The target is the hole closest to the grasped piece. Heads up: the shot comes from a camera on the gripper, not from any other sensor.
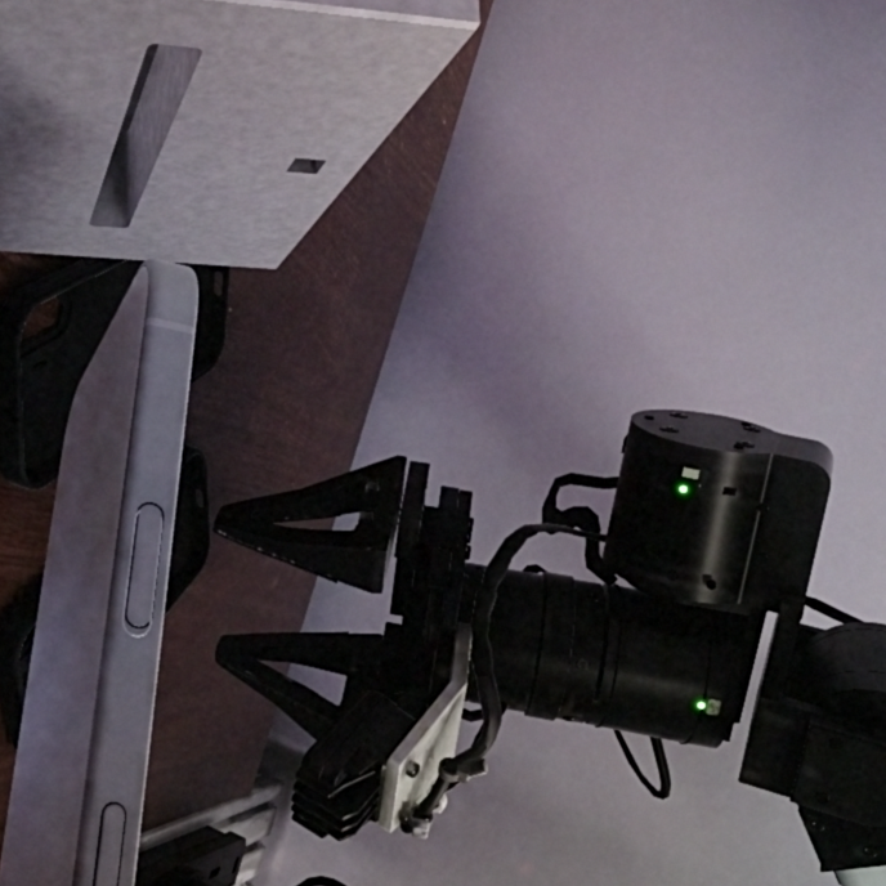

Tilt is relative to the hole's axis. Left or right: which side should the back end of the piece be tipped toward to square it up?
Right

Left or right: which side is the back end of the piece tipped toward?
Left

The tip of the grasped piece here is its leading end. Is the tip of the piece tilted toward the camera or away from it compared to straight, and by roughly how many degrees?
Away from the camera, 9.7°

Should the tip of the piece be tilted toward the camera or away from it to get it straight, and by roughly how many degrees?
Toward the camera, 9.7°

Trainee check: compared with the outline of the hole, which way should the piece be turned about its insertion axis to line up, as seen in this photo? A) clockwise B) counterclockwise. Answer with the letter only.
B

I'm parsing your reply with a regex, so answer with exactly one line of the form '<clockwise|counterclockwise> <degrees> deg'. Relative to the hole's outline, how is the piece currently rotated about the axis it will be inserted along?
clockwise 3.9 deg

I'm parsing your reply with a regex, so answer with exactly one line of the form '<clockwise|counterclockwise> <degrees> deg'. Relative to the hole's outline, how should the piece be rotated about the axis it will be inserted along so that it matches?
counterclockwise 3.9 deg

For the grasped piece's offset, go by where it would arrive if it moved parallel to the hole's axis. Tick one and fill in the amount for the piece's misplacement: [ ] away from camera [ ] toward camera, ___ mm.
Away from camera, 4.8 mm

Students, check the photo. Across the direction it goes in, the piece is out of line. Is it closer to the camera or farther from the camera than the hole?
Farther

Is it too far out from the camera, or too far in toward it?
Too far out from the camera, 4.8 mm.

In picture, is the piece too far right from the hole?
No

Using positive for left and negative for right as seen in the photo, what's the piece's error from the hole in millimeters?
+1.6 mm
